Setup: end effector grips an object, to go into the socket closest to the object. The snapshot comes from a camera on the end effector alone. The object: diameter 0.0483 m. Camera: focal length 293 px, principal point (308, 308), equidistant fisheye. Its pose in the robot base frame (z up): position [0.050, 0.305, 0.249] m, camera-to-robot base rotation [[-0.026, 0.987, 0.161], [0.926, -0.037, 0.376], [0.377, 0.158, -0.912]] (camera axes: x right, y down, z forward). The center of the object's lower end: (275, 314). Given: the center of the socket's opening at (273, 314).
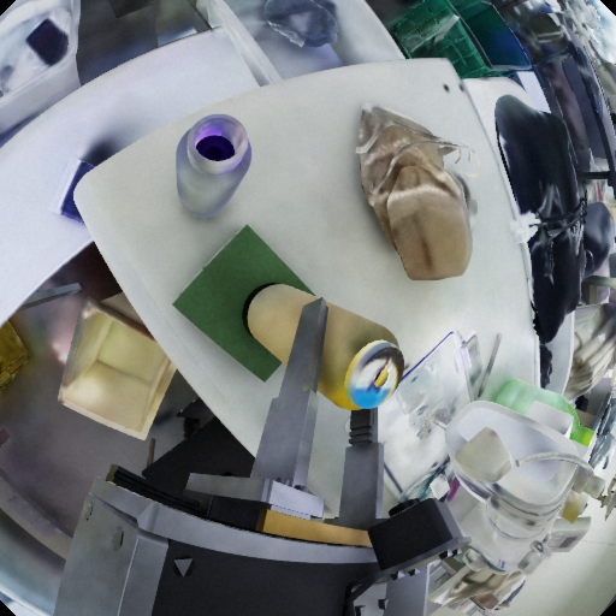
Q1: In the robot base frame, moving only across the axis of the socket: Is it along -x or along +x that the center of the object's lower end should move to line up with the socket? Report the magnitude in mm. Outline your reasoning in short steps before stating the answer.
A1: Move right ≈ -0.5 mm, along [-0.03, 1.00, 0.00]
Move down in the image ≈ 0.8 mm, along [1.00, 0.03, 0.00]
x: -0.5 × -0.03 + 0.8 × 1.0 = 0.8 mm
Final answer: +x, 0.8 mm

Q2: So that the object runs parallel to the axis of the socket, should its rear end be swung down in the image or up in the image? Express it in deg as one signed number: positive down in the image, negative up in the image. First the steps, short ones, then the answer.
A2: Leading end at (275, 314)
50 mm back along its center line: (308, 334)
If it were straight, that would be at (298, 328)
The difference has a component of 7.2 px down in the image
At about 1.56 px/mm, that's 7.2 / 1.56 = 4.6 mm
Its rear end leans asin(4.6 / 50) = 5° that way, so its leading end points up in the image
Final answer: -5

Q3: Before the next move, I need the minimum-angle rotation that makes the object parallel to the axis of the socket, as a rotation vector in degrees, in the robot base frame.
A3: [9, -5, 0]

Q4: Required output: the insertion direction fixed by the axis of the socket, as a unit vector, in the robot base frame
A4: [0.00, 0.00, -1.00]

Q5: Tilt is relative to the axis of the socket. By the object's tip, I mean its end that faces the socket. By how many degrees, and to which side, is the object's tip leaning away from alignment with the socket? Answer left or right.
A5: 8 degrees, left

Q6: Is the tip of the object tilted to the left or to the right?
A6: The tip is tilted to the left.

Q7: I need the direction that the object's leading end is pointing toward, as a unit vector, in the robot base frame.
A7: [-0.09, -0.15, -0.98]
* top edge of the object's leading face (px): (276, 284)
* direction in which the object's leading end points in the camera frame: [-0.51, -0.24, 0.83]
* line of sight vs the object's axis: 29 deg
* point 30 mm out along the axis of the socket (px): (284, 322)

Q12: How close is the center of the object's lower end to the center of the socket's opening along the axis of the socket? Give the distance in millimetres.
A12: Can't tell exactly from this far: roughly 0 to 9 mm. A closer look would help.
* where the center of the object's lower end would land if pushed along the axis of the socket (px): (273, 313)
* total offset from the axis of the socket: 0.9 mm
